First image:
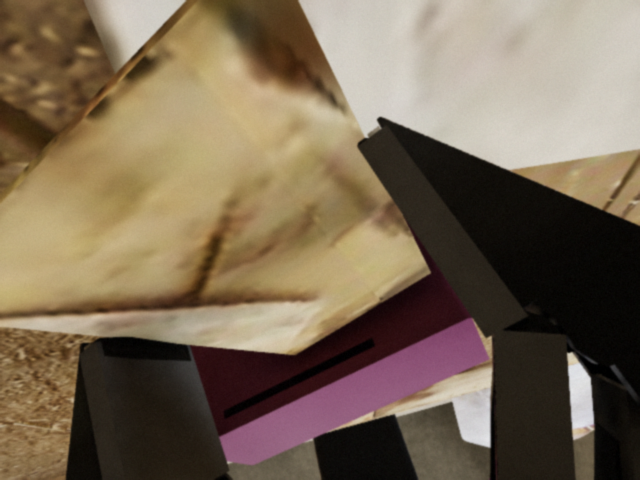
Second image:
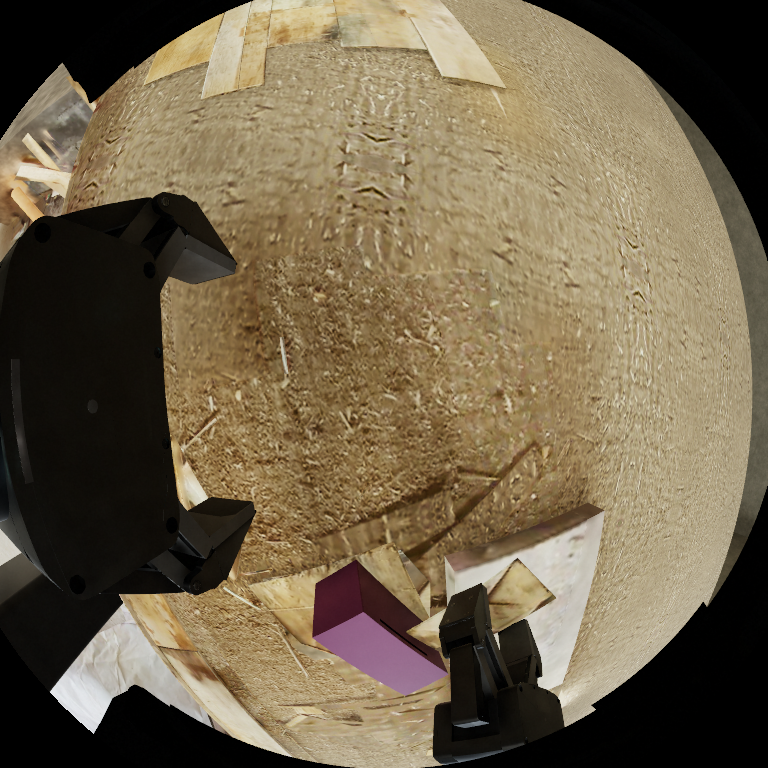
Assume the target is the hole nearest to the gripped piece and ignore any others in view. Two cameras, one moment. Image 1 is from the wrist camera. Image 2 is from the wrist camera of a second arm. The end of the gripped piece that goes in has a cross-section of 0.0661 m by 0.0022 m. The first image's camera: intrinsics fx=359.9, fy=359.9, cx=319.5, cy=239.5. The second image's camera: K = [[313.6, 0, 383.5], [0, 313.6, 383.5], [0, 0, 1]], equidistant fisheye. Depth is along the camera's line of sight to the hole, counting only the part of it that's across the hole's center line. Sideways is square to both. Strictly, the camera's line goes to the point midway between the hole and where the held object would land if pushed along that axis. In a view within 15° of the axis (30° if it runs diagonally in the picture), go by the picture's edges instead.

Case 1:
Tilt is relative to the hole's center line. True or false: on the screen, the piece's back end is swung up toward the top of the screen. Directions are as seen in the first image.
False
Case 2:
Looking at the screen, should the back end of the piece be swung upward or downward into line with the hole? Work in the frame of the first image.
upward
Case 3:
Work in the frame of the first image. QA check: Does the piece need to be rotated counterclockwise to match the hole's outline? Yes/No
No
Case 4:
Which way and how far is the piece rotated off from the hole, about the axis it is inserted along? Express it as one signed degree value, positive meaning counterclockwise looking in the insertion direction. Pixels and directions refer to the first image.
+2°
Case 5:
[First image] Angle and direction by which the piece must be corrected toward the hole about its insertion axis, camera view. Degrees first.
2° clockwise
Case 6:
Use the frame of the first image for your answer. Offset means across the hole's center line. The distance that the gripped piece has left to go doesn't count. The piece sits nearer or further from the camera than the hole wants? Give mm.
Nearer, 9 mm.
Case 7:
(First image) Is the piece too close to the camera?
Yes.
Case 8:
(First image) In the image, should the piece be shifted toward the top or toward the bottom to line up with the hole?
Toward the bottom
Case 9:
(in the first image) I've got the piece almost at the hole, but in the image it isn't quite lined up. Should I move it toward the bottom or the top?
bottom
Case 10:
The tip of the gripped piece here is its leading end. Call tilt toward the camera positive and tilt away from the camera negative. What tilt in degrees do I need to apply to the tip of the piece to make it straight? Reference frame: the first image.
+6°
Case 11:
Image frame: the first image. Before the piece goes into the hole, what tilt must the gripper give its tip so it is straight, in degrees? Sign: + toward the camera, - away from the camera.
+6°
